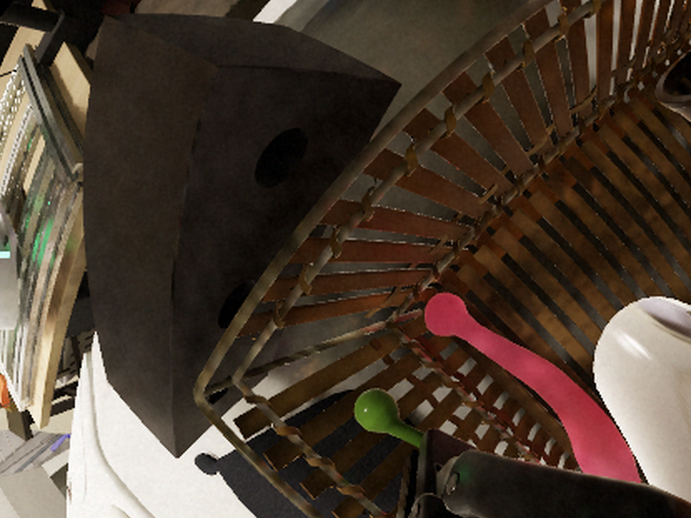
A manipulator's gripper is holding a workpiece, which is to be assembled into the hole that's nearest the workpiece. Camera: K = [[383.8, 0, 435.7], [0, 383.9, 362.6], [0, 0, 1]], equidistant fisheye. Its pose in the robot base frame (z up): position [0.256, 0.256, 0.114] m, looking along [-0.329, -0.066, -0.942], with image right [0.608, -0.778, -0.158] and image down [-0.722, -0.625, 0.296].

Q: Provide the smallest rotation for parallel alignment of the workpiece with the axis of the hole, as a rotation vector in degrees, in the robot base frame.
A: [-2, 0, 3]
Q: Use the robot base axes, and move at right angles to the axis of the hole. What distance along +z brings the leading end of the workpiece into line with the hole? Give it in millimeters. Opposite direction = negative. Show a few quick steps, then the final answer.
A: Move toward the bottom of the picture ≈ 3.3 mm, along [-0.86, 0.00, 0.52]
Move to the far side ≈ -4.4 mm, along [-0.52, 0.00, -0.86]
z: 3.3 × 0.52 + -4.4 × -0.86 = 5.5 mm
Final answer: 5.5
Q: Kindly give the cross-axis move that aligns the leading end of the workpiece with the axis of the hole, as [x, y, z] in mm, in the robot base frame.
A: [-0.6, 0.0, 5.5]
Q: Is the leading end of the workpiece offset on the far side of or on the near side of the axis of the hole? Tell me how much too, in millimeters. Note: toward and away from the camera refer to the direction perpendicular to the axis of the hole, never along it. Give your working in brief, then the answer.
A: Leading end at (359, 396), hole at (237, 305)
Gap along the axis ≈ 54.5 mm
Pushed straight in, it lands at (246, 301)
Its miss has a component of 4.8 px to the far side
Scale that way ≈ 1.1 px/mm
Offset = 4.8 / 1.1 = 4.4 mm
Final answer: 4.4 mm to the far side
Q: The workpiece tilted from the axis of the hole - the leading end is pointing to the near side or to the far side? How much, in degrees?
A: 3° to the near side
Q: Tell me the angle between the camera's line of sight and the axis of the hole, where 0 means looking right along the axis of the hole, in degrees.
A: 65
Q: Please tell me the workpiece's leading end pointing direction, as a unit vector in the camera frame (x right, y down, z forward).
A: [-0.75, -0.65, -0.11]
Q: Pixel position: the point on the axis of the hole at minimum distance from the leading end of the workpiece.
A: (353, 403)
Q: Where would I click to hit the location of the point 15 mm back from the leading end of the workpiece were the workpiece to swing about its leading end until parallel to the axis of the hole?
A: (393, 423)
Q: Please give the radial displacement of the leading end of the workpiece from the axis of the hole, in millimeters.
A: 5.5
